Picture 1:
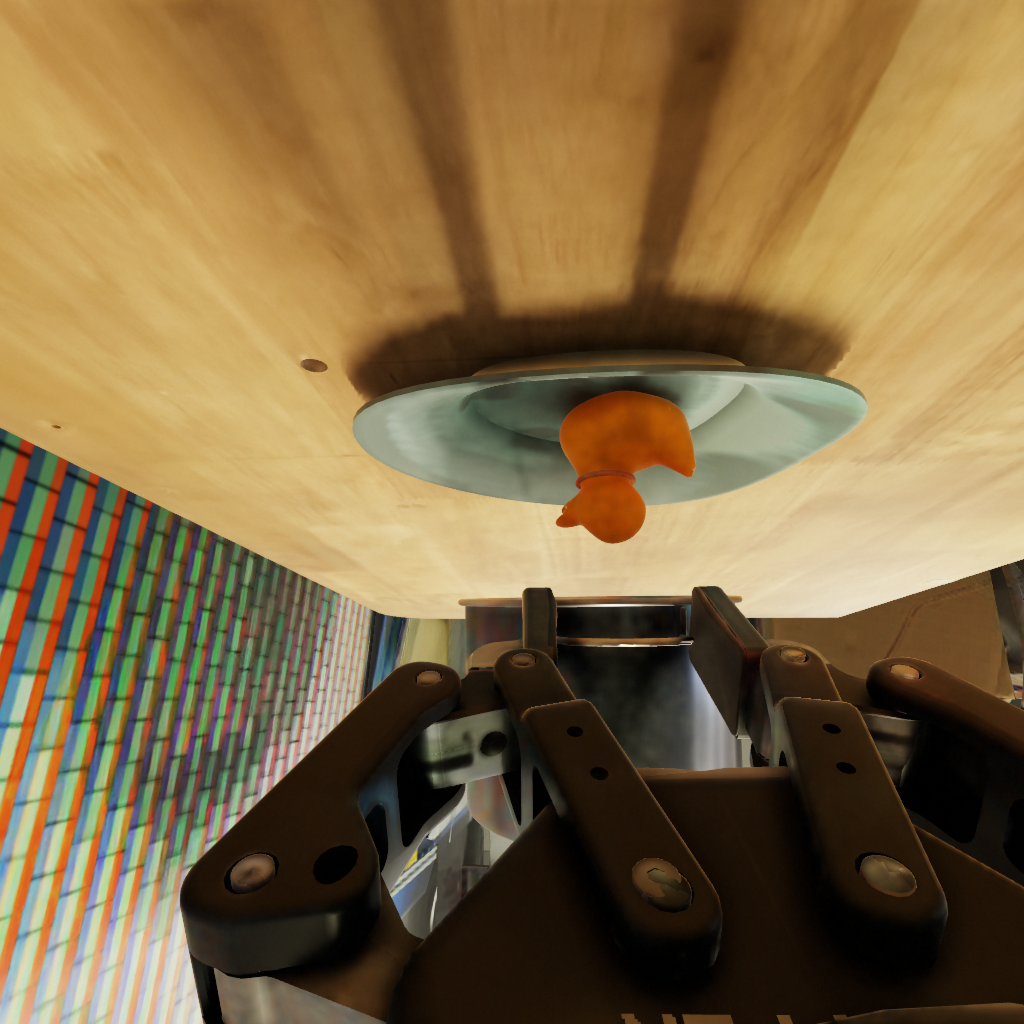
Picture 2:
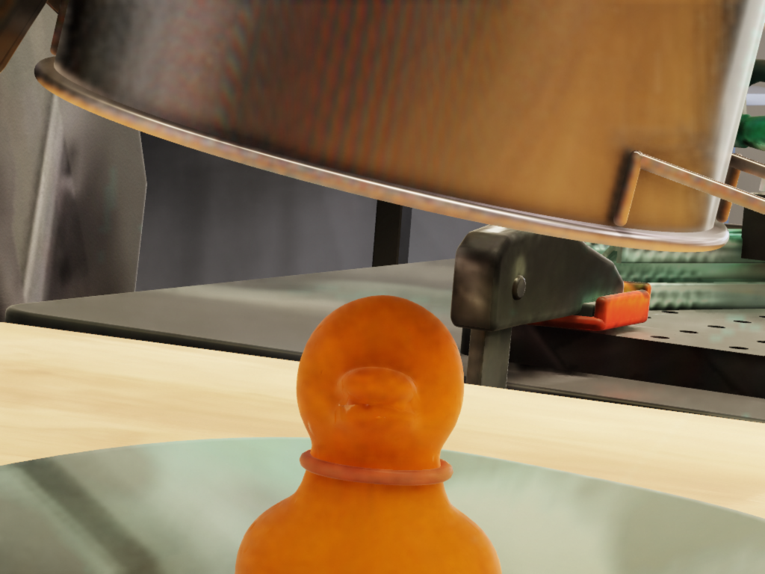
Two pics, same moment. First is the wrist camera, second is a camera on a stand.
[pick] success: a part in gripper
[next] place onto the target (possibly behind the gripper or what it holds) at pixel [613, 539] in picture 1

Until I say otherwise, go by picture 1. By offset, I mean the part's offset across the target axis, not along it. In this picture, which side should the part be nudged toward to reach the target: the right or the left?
It should be nudged toward the right.
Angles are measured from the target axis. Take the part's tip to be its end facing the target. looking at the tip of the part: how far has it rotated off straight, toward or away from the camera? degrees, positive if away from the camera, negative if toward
-9.6°
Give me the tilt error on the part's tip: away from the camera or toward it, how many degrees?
Toward the camera, 9.6°
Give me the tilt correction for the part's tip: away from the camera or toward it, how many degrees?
Away from the camera, 9.6°
